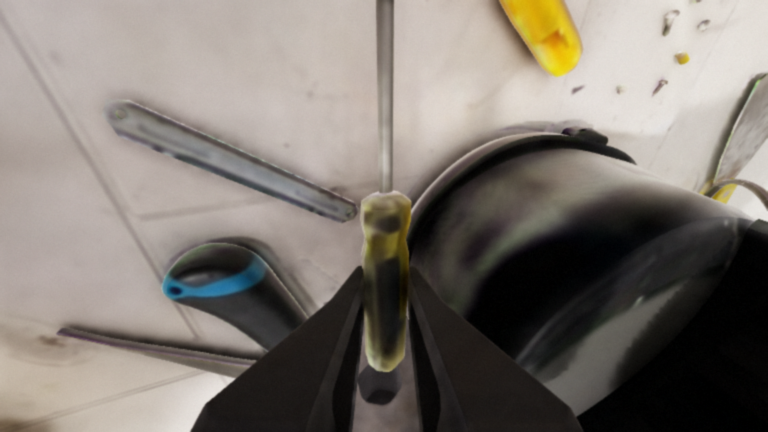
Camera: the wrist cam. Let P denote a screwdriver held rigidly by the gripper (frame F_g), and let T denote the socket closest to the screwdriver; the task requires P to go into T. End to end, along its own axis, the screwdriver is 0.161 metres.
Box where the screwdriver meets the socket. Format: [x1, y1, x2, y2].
[280, 232, 480, 432]
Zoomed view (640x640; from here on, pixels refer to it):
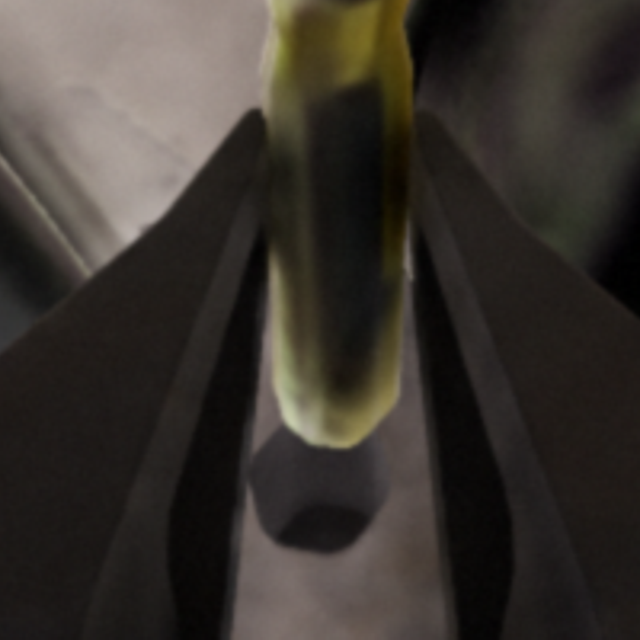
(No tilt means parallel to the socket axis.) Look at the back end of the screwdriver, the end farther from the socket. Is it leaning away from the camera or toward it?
Away
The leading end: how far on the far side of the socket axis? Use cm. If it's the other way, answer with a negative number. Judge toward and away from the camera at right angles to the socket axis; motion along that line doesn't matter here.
0.25
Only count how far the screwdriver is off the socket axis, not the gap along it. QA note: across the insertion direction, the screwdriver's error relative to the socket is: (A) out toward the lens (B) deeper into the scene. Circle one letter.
B
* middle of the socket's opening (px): (320, 474)
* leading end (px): (336, 413)
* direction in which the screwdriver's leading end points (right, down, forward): [0.00, 0.92, 0.38]
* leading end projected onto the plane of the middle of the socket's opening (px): (337, 457)
